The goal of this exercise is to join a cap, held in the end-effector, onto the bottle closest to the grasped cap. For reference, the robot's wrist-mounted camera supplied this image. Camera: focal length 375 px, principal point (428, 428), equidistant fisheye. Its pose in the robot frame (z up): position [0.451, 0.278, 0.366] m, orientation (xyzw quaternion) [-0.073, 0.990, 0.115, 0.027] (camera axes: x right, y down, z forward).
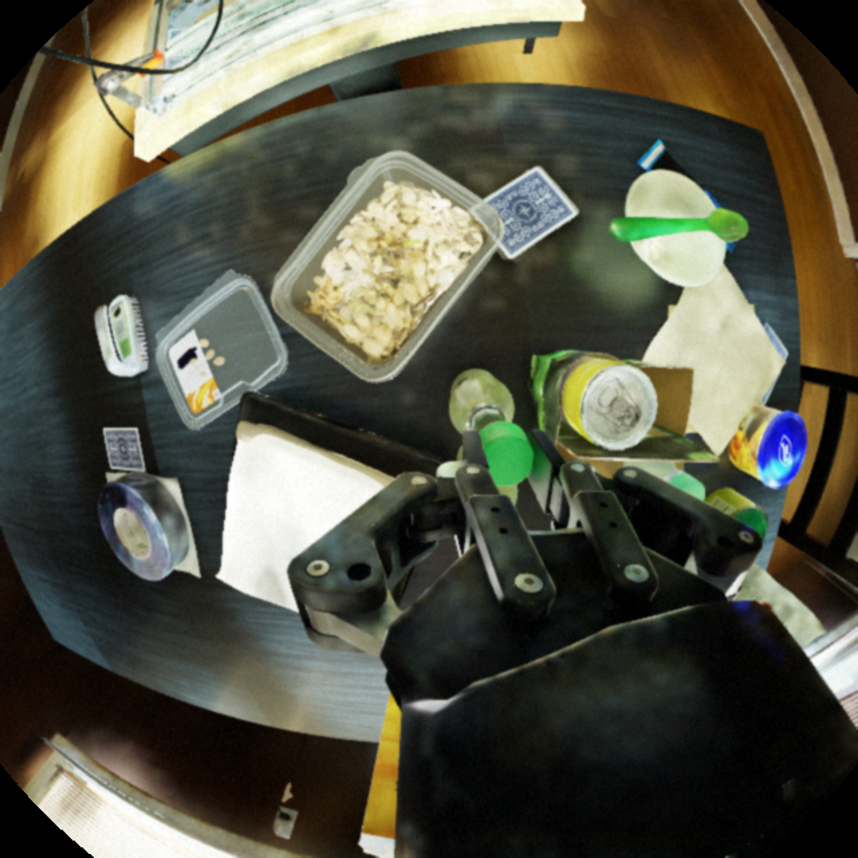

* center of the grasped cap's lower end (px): (499, 445)
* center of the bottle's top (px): (490, 430)
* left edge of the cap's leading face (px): (473, 445)
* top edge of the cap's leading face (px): (501, 420)
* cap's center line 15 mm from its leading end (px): (505, 459)
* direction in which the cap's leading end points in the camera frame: [0.00, -0.39, 0.92]

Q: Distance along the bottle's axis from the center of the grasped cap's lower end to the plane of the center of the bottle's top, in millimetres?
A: Unclear from nearly end-on: probably 28 to 50 mm. A side view would settle it.
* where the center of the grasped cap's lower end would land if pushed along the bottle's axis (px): (492, 428)
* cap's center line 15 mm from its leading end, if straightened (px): (503, 454)

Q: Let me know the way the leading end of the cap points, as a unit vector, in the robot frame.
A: [0.09, -0.16, -0.98]

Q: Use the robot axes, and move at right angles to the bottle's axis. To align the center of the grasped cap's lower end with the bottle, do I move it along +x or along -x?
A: +x

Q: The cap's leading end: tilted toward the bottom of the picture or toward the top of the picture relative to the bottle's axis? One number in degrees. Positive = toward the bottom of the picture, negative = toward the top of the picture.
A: -10

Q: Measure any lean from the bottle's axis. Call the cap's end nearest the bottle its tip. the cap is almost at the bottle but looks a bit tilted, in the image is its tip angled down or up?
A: its tip is angled up.

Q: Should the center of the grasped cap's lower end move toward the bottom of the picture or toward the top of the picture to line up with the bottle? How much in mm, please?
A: down, 1 mm

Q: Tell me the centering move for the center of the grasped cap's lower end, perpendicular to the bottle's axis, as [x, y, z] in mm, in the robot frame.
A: [1.4, 0.9, 0.0]

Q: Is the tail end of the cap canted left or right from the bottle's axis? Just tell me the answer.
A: right
